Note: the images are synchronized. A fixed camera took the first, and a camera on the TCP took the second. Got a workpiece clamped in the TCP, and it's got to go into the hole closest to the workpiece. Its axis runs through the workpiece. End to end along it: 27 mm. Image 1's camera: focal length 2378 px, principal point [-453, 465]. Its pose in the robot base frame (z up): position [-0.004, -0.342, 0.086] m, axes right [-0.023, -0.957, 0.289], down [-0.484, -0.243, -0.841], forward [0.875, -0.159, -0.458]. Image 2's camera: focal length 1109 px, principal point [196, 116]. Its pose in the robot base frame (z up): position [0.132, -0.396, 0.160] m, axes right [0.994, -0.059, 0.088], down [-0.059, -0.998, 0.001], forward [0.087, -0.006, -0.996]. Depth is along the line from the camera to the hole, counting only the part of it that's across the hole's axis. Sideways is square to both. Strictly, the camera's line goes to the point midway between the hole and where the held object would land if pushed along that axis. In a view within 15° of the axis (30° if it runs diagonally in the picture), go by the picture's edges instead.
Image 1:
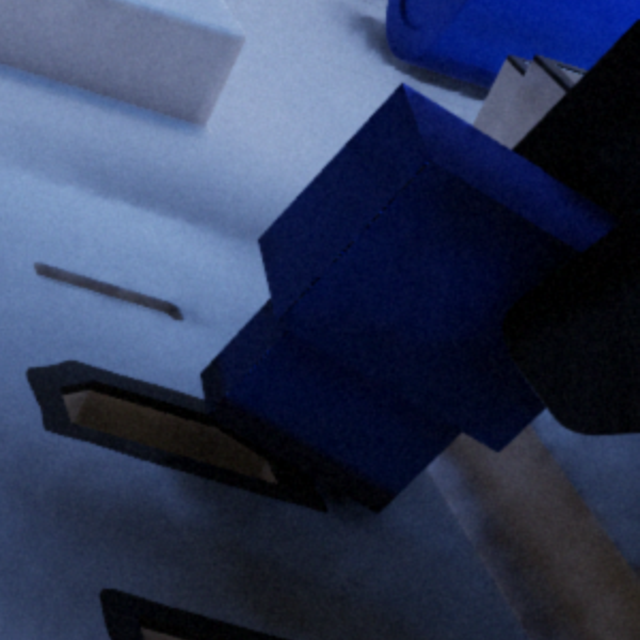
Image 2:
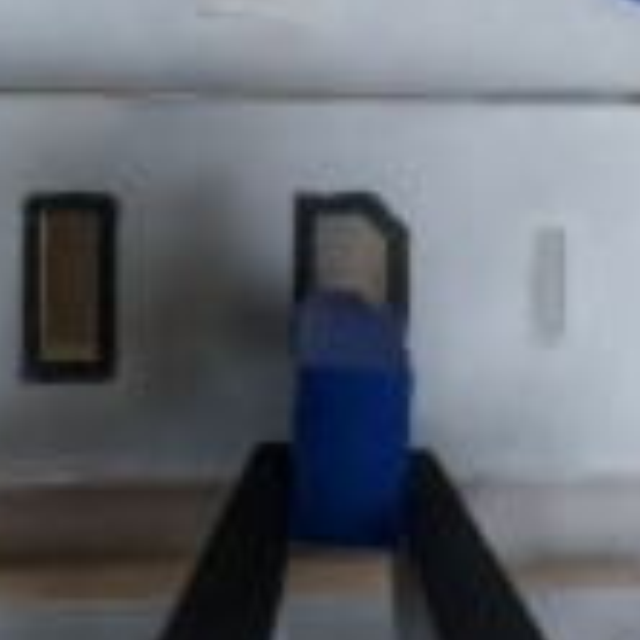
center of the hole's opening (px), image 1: [169, 426]
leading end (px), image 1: [287, 436]
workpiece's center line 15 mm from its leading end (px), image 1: [418, 302]
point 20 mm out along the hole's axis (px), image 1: [276, 205]
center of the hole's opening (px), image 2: [350, 283]
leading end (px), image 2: [338, 350]
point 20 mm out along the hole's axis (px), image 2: [390, 309]
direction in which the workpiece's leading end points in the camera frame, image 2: [0.08, -0.23, 0.97]
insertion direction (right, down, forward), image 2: [-0.09, 0.00, 1.00]
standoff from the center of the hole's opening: 3 mm
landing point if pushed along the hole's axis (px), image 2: [333, 346]
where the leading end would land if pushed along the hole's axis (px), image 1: [270, 468]
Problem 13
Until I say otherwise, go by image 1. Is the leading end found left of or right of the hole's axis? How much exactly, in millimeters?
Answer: 9 mm right
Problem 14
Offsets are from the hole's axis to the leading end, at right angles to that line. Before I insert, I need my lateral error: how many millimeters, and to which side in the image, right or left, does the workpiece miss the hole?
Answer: 9 mm, right
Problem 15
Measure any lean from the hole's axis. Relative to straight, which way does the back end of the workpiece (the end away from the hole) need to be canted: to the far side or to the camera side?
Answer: Far side
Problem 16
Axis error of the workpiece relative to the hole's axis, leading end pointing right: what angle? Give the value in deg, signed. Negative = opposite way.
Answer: -16
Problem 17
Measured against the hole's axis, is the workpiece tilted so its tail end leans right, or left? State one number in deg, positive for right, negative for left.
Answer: 16
